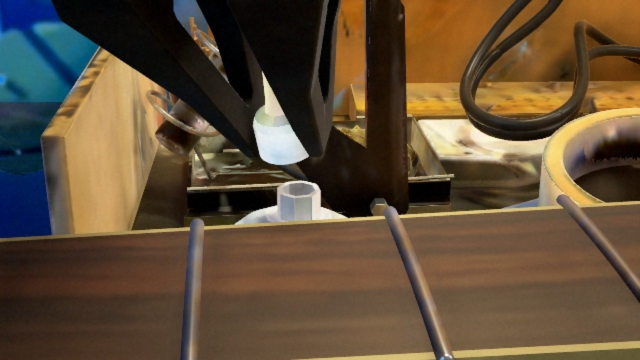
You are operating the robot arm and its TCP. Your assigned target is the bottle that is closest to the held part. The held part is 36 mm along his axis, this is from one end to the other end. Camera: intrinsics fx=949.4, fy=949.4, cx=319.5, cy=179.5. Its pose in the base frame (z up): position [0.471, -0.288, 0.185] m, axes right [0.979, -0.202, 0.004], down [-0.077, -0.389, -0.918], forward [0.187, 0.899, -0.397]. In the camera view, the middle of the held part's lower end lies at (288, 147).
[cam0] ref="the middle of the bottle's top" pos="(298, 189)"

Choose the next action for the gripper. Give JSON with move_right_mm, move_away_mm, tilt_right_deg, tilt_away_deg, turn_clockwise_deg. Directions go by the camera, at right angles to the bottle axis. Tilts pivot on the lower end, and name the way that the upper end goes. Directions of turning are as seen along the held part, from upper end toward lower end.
{"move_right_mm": 2.8, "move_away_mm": 0.4, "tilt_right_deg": 10, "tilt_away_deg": 11, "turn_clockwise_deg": 0}
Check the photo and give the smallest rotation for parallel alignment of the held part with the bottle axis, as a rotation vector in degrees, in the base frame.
[-9, 12, 0]
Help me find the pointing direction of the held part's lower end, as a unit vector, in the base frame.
[0.20, 0.16, -0.97]
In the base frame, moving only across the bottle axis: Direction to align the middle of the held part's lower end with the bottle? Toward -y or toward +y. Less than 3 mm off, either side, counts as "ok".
ok
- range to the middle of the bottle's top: 26.9 cm
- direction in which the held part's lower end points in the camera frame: [0.16, 0.81, 0.56]
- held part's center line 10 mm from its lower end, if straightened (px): (288, 113)
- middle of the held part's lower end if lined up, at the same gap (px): (298, 147)
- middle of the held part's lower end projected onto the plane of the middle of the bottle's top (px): (288, 189)
